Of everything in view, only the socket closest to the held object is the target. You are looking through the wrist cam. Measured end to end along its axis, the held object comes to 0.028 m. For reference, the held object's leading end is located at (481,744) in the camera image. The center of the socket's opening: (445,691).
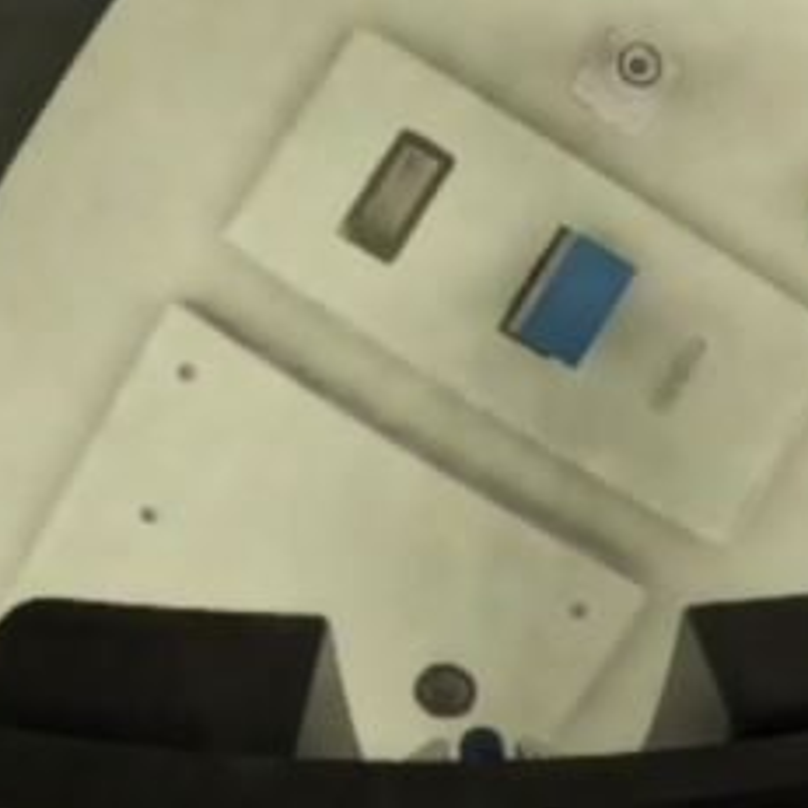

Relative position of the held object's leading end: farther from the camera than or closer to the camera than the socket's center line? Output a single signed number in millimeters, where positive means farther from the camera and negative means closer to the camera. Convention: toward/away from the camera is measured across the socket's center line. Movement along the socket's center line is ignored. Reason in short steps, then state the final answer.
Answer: Leading end at (481,744), socket at (445,691)
Gap along the axis ≈ 17.7 mm
Pushed straight in, it lands at (477,704)
Its miss has a component of 14.6 px farther from the camera
Scale that way ≈ 4.31 px/mm
Offset = 14.6 / 4.31 = 3.4 mm
Answer: +3.4
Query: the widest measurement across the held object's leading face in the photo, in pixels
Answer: 45 px
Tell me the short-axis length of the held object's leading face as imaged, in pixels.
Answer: 38 px
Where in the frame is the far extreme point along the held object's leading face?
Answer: (482,763)
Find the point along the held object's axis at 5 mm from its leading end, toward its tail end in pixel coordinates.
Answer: (481,756)
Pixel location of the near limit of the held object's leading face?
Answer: (480,725)
